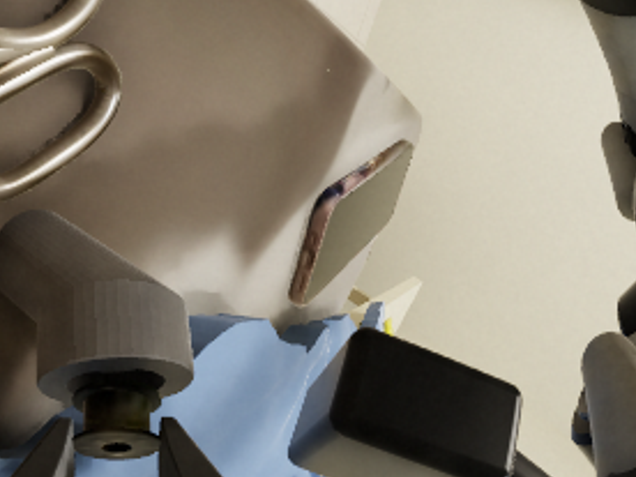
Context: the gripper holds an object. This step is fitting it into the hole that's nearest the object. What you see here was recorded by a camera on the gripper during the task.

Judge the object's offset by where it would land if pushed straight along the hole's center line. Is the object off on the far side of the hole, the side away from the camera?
Yes
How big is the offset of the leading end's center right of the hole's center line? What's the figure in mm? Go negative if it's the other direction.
0.1
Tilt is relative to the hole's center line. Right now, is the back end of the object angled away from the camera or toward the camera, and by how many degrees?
Toward the camera, 7.3 degrees
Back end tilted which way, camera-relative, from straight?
Toward the camera.
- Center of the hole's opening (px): [115, 385]
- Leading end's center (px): [117, 399]
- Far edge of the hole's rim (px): [116, 399]
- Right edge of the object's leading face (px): [161, 398]
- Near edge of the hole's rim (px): [114, 368]
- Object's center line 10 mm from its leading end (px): [116, 440]
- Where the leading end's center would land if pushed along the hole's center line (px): [116, 388]
